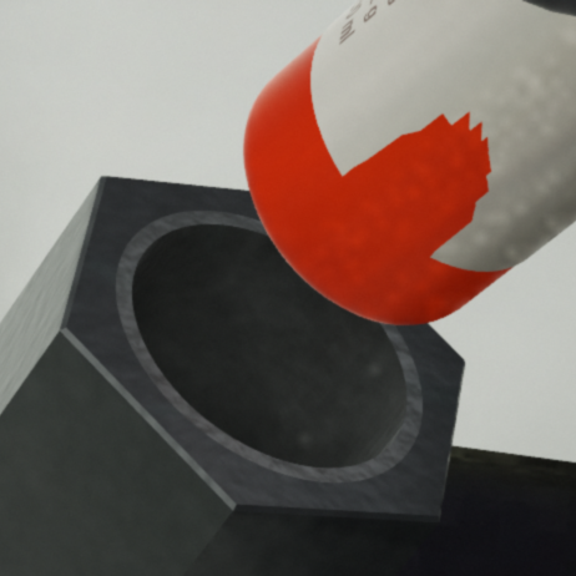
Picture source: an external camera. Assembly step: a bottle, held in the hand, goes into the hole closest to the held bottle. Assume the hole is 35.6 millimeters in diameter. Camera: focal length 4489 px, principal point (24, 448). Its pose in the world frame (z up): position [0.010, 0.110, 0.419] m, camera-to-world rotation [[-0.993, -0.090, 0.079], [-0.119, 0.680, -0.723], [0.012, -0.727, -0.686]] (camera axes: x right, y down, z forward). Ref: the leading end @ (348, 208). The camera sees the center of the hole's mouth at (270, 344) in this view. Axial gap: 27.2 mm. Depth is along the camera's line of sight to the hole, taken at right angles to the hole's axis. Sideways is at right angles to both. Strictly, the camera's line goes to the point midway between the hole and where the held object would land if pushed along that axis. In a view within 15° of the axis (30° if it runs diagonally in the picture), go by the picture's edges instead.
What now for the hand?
Swing the bottle's tail end 10.4 degrees to the left and 4.4 degrees away from the viewer, pivoting on its leading end. Move the bottle 2.2 mm to the right and 7.7 mm away from the viewer. Then guide it straight in.
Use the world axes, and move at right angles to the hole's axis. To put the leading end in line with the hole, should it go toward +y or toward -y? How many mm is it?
6.5 mm -y
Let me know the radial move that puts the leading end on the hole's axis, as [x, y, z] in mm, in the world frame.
[-4.2, -6.5, -2.0]
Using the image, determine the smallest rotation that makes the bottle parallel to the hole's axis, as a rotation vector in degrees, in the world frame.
[7, 8, 3]
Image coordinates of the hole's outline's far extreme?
(327, 268)
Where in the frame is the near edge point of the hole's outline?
(211, 423)
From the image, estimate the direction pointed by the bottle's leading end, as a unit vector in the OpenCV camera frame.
[-0.55, 0.46, 0.70]
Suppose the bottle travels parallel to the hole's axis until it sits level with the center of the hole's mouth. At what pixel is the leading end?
(230, 366)
